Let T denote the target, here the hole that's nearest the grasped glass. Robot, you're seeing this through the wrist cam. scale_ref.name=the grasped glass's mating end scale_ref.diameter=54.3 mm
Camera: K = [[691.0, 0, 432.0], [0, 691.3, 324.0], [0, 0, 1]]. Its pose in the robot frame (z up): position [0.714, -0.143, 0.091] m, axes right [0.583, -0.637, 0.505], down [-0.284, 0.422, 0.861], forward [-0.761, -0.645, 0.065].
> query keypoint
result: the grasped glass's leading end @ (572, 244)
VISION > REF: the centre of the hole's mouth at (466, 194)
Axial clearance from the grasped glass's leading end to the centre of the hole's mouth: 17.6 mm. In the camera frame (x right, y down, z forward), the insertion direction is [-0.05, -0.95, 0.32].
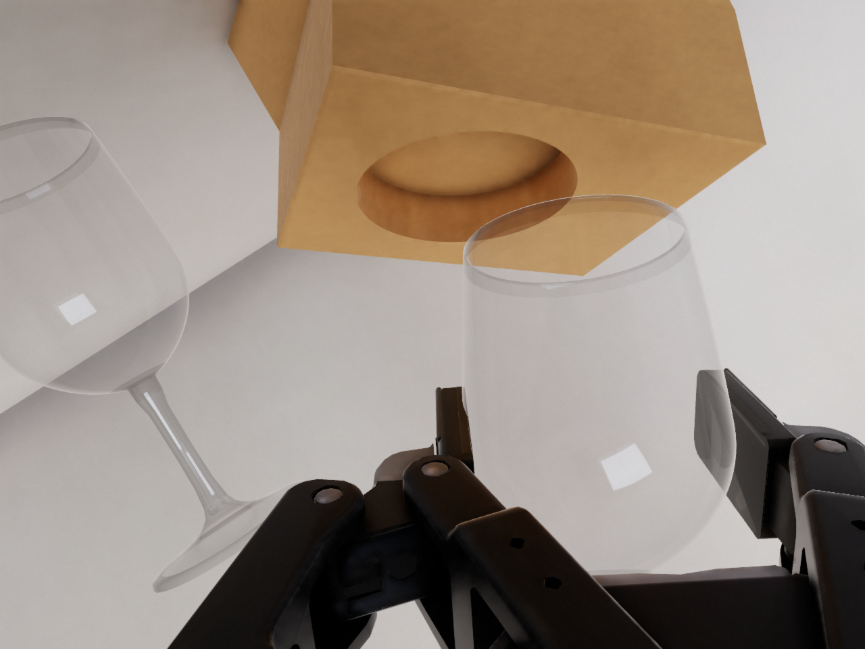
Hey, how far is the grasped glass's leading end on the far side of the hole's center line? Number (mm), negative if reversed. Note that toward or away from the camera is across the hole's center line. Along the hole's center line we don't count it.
-1.7

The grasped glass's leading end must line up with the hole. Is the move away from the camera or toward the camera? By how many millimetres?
Away, 1.7 mm

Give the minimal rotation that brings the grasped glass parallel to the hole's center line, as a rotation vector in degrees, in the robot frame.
[-1, 1, -1]

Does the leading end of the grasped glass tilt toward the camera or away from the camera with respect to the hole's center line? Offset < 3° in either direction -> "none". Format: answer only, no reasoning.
none

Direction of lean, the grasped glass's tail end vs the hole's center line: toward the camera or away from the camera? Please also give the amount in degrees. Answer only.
Away, 1.6°

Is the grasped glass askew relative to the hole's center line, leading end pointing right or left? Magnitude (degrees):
Right, 0.5°

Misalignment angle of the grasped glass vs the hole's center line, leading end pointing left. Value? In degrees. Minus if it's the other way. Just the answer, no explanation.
-0.5

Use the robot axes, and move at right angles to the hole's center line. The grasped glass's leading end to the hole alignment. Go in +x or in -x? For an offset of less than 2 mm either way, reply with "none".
-x

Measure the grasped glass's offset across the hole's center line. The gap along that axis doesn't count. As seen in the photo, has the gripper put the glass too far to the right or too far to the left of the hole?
It has put it too far to the right.

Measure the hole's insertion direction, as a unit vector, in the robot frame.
[0.00, -0.57, -0.82]

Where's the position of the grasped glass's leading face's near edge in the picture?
(576, 194)

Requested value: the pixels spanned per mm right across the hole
4.0

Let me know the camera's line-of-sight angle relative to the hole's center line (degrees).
61.2°

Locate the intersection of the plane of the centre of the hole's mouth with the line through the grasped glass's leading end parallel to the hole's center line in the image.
(564, 179)
